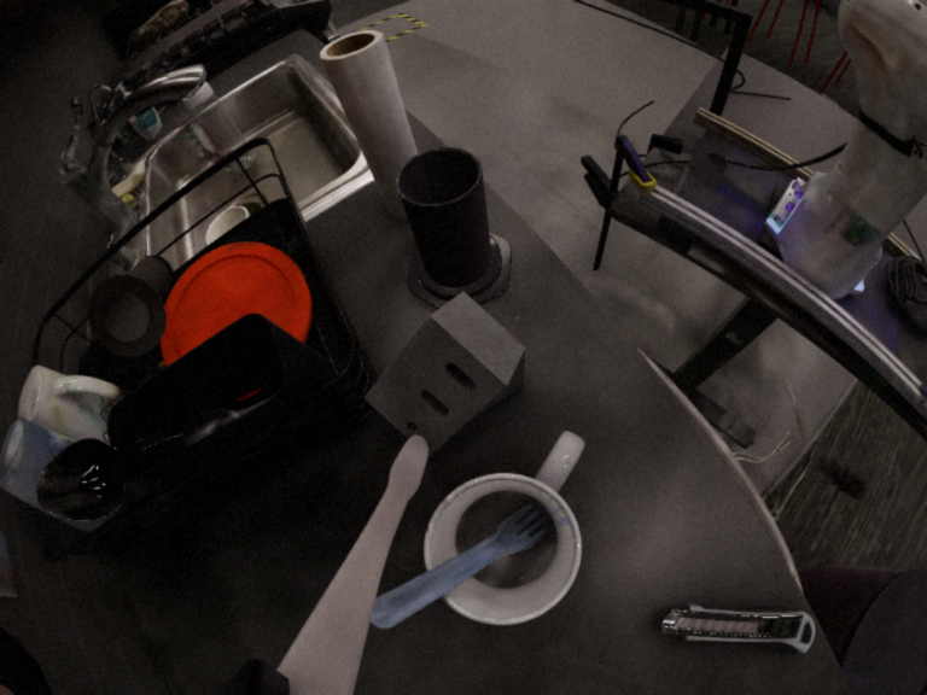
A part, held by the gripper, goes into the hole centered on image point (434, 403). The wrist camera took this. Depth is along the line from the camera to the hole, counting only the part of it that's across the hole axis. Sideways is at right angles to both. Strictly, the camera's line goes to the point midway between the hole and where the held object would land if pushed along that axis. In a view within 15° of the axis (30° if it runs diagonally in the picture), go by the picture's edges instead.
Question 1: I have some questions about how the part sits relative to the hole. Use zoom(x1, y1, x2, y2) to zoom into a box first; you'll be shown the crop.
zoom(340, 340, 510, 510)
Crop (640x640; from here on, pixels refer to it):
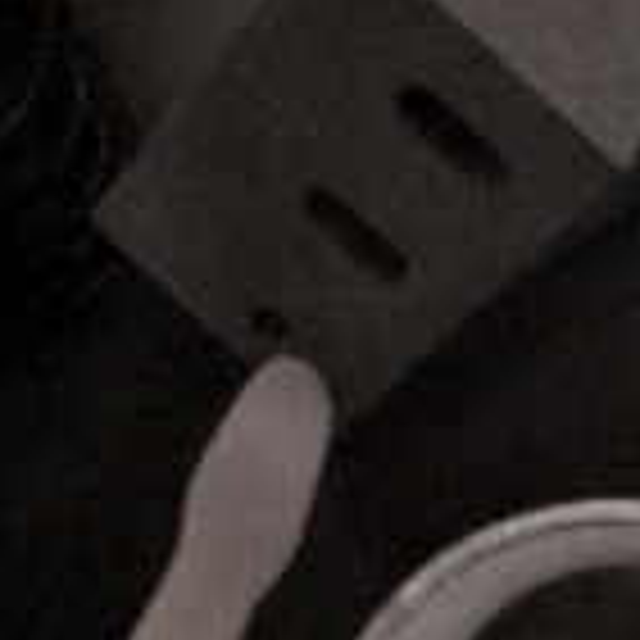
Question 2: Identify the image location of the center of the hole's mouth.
(353, 236)
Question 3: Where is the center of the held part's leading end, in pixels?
(307, 369)
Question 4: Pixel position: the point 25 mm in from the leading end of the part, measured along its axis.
(285, 419)
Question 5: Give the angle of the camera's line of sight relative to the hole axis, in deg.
36
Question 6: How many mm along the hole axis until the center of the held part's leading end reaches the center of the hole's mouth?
11.4 mm
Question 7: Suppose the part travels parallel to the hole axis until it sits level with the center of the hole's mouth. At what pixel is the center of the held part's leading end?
(334, 332)
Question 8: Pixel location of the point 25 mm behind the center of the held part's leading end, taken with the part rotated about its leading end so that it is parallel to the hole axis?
(239, 461)
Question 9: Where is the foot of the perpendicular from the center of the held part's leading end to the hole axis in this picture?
(325, 271)
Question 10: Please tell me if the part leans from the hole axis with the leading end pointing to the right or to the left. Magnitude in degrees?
3° left
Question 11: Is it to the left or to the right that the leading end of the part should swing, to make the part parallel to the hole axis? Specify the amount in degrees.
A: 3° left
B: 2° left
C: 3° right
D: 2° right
C
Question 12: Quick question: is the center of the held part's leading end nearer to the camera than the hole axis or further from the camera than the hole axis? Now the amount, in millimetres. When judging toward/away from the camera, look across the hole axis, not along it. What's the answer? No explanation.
17.5 mm further
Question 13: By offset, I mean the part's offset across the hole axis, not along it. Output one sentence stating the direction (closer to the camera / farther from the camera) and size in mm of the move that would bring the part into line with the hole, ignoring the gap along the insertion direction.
Move it 17.5 mm closer to the camera.
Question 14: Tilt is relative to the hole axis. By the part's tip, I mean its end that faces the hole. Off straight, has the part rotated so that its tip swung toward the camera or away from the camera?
Away from the camera
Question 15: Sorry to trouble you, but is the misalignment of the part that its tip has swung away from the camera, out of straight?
Yes
